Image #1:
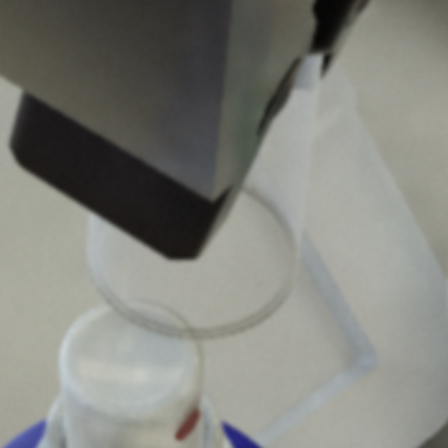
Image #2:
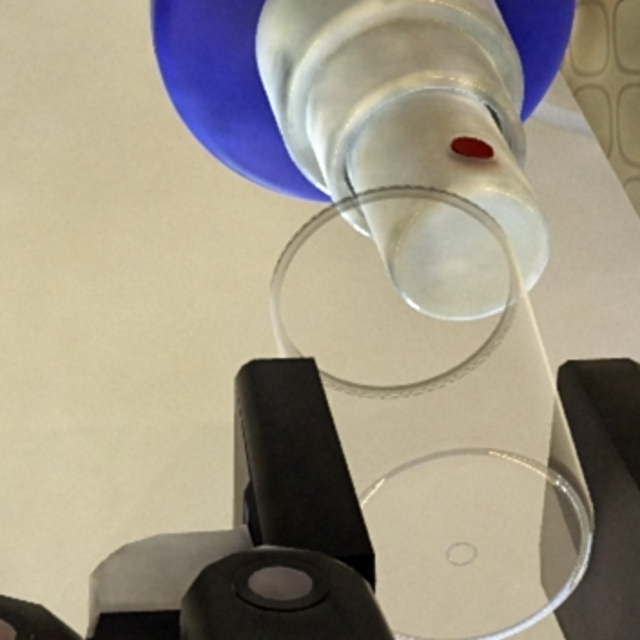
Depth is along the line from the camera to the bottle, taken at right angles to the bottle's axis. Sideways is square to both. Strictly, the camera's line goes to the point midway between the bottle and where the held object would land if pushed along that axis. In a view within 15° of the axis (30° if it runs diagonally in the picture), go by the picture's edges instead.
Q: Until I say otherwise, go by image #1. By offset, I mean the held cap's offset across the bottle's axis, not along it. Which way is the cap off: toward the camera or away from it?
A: Away from the camera, 7.6 mm.

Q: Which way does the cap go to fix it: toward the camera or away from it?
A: Toward the camera, 7.6 mm.

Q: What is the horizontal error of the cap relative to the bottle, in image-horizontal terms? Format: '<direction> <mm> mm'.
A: right 6.3 mm

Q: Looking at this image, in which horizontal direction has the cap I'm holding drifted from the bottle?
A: To the right.

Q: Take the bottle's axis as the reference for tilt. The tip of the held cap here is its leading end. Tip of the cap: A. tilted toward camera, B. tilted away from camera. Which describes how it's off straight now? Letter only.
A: A
